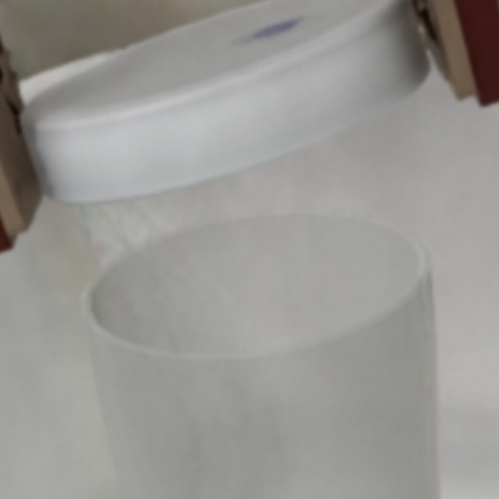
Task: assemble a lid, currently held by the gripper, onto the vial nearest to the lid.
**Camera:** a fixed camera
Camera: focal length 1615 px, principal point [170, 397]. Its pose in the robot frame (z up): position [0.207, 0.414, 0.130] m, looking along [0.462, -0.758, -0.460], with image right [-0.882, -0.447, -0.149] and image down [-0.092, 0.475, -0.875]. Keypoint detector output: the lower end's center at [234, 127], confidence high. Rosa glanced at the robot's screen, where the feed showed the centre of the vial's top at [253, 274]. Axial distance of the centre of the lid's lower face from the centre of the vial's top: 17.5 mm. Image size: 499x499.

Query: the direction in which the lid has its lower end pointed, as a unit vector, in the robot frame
[-0.20, 0.02, -0.98]

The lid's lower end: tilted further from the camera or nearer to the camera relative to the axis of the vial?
nearer

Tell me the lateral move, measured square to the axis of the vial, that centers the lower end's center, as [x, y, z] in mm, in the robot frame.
[0.1, 0.1, 0.0]

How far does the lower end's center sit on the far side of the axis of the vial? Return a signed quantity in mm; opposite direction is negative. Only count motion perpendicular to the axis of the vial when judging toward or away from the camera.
0.1

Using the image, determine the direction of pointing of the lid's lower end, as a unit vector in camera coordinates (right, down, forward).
[0.31, 0.89, 0.34]

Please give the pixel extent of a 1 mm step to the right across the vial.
8.9

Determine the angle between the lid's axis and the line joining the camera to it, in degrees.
78 degrees

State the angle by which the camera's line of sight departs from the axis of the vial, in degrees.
66 degrees

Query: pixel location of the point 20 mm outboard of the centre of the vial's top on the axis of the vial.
[229, 105]

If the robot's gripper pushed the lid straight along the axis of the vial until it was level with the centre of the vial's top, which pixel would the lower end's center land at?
[254, 274]

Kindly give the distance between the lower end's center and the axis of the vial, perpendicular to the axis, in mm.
0.1 mm
